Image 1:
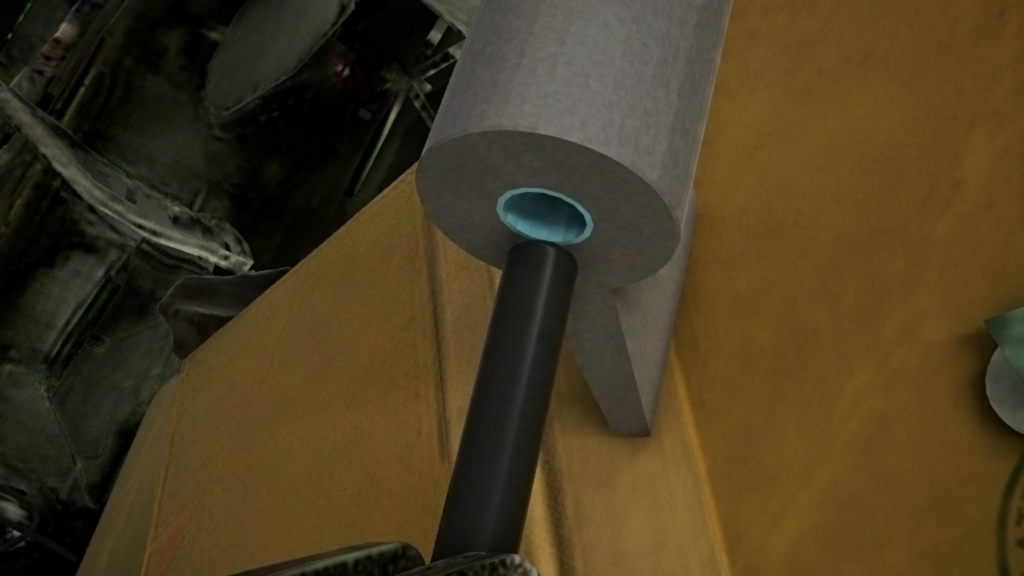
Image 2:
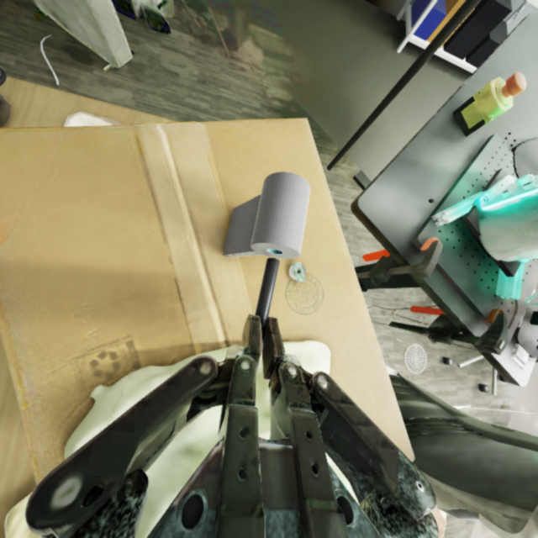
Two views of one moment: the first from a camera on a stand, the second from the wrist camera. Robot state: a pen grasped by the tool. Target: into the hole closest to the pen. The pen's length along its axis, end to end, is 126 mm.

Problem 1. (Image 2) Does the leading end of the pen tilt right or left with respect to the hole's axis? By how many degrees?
right, 1 deg
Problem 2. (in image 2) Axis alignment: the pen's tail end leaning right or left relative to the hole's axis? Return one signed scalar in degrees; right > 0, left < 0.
-1
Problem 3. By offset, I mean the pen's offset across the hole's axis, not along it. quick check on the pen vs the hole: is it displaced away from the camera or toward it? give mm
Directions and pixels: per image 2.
away from the camera, 1.6 mm
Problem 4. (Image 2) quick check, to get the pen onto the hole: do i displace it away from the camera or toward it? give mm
toward the camera, 1.6 mm
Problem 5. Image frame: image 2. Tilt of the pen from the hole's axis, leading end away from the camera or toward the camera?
toward
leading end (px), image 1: [544, 252]
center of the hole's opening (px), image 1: [544, 217]
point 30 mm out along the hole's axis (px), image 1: [489, 400]
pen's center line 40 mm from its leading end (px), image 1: [482, 522]
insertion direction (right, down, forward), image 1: [0.26, -0.84, 0.47]
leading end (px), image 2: [273, 258]
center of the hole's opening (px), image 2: [275, 251]
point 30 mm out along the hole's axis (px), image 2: [268, 289]
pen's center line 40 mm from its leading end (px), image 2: [263, 308]
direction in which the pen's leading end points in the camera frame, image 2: [0.20, -0.97, 0.10]
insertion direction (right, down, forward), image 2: [0.18, -0.97, 0.17]
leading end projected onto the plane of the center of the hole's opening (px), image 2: [274, 252]
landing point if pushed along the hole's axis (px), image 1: [553, 222]
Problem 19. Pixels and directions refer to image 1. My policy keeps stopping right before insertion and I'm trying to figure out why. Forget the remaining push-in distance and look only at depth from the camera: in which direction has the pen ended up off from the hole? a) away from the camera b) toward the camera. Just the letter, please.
a
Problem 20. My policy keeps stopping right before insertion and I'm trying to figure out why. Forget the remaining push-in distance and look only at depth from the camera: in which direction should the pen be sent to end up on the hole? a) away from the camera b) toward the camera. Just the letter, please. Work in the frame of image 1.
b
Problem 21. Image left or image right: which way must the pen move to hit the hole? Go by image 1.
Image left
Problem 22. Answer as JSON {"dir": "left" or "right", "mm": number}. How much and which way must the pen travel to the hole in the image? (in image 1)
{"dir": "left", "mm": 1.4}
